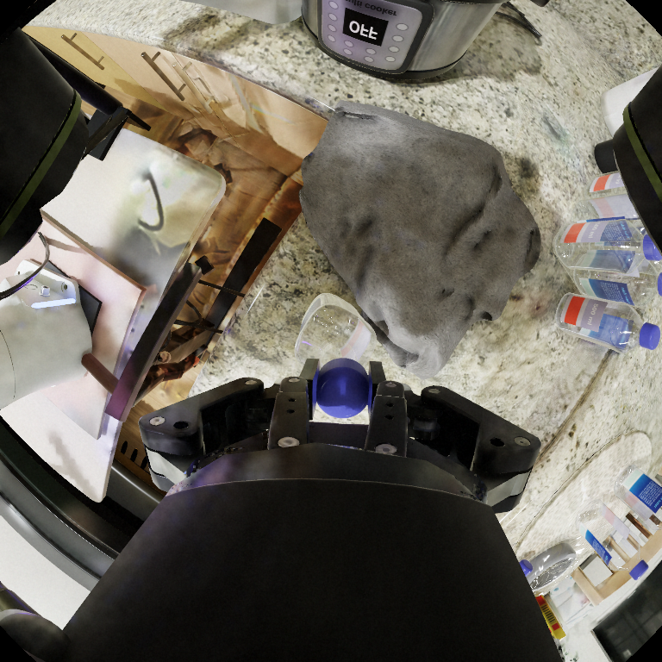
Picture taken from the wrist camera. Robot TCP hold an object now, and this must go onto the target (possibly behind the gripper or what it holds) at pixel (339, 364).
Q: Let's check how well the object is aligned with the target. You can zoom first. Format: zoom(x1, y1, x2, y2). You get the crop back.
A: zoom(280, 320, 380, 420)
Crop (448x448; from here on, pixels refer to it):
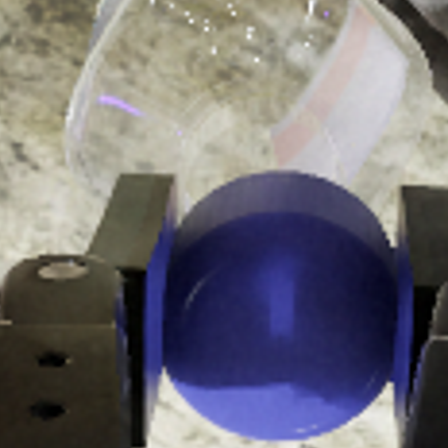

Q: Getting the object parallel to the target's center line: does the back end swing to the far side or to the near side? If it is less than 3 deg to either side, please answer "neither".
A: neither

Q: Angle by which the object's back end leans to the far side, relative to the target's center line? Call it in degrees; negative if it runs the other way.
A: -1

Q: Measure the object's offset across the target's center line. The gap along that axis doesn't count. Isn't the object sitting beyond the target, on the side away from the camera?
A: Yes

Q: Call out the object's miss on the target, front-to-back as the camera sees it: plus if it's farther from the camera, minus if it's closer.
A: +1.7 mm

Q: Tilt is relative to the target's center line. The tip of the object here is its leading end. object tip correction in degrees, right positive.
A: -5

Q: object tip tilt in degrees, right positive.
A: 5
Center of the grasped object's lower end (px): (280, 281)
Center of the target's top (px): (266, 198)
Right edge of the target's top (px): (348, 181)
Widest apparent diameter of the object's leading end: 235 px
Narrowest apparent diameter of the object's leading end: 216 px
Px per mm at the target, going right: 6.5
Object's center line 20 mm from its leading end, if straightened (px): (292, 343)
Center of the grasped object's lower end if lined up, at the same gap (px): (280, 269)
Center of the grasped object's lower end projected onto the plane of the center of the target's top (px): (266, 208)
